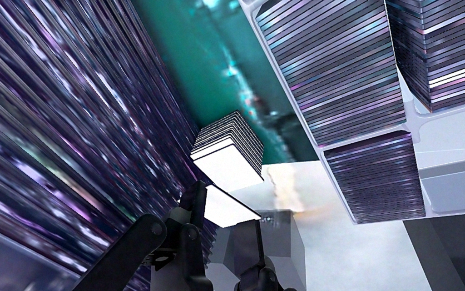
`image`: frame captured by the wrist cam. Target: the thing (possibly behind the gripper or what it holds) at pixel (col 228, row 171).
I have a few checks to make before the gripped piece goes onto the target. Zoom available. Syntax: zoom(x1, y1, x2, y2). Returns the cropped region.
zoom(160, 110, 290, 240)
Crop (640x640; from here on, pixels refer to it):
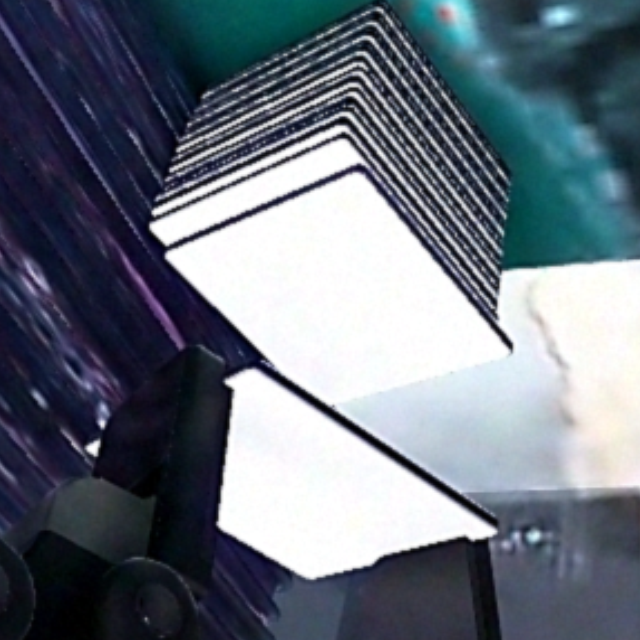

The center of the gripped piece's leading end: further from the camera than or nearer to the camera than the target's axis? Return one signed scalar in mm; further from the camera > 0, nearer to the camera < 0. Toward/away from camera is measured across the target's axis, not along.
0

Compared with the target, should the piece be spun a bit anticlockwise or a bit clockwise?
clockwise

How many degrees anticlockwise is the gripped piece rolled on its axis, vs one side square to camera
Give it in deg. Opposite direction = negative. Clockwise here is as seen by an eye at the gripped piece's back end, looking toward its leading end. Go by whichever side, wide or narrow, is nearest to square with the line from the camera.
-32

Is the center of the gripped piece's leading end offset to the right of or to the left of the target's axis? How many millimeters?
0 mm

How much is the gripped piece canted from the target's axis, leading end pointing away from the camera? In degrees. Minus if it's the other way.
-6

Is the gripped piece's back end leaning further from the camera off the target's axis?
yes
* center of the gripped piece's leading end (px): (288, 476)
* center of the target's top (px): (336, 304)
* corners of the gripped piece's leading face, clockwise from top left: (87, 436), (255, 353), (503, 520), (311, 567)
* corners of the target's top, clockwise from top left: (158, 253), (360, 167), (516, 356), (318, 411)
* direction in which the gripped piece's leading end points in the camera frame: [0.22, -0.71, 0.66]
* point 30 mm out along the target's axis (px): (294, 446)
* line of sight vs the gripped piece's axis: 65 degrees
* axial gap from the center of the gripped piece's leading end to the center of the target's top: 36 mm
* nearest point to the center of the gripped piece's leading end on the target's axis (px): (285, 476)
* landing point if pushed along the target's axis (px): (338, 304)
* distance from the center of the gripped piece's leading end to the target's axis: 0 mm
